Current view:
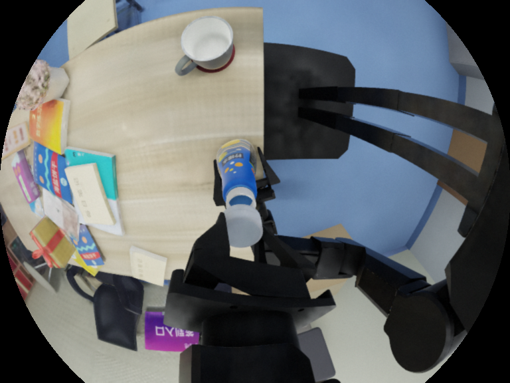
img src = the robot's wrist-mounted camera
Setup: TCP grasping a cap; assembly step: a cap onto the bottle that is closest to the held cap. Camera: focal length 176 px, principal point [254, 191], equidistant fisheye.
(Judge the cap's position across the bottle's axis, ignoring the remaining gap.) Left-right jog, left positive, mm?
-2.2 mm

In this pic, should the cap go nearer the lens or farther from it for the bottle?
Farther

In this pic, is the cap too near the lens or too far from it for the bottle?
Too near

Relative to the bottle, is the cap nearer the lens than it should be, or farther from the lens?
Nearer
